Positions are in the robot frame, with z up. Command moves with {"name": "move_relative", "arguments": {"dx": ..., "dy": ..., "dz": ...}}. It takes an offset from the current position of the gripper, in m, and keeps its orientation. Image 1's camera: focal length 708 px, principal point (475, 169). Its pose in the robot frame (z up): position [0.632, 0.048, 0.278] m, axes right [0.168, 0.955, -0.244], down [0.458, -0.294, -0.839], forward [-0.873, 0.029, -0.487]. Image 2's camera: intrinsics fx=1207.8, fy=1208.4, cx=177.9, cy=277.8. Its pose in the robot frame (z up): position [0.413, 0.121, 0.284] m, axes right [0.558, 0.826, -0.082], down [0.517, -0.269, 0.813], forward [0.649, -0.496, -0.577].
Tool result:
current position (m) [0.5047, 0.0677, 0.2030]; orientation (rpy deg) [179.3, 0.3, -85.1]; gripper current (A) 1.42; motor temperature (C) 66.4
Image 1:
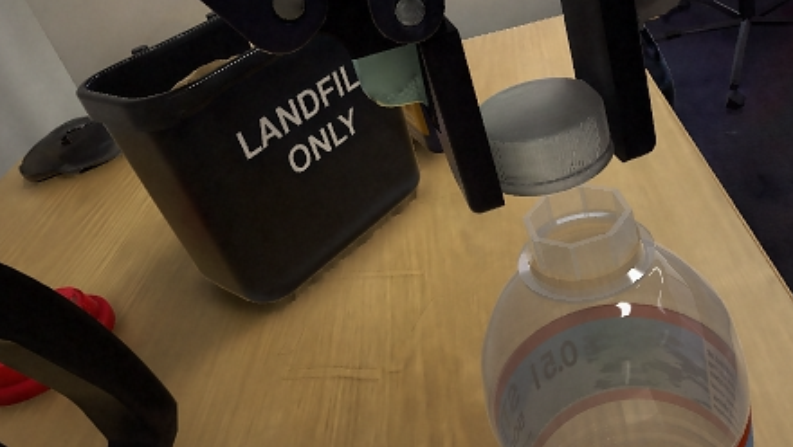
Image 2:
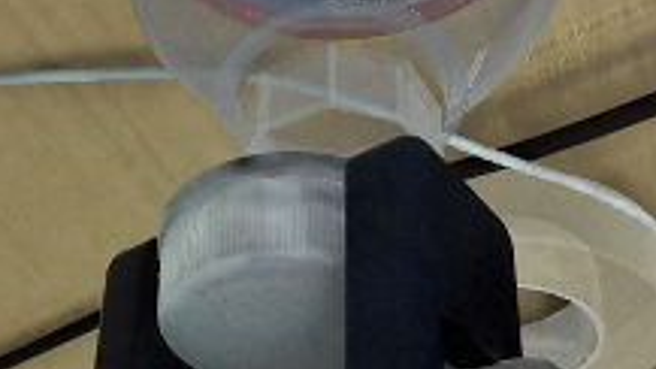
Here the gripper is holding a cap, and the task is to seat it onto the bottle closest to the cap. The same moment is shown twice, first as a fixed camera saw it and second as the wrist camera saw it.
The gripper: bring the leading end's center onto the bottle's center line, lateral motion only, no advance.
{"name": "move_relative", "arguments": {"dx": 0.0053, "dy": 0.0028, "dz": 0.0000}}
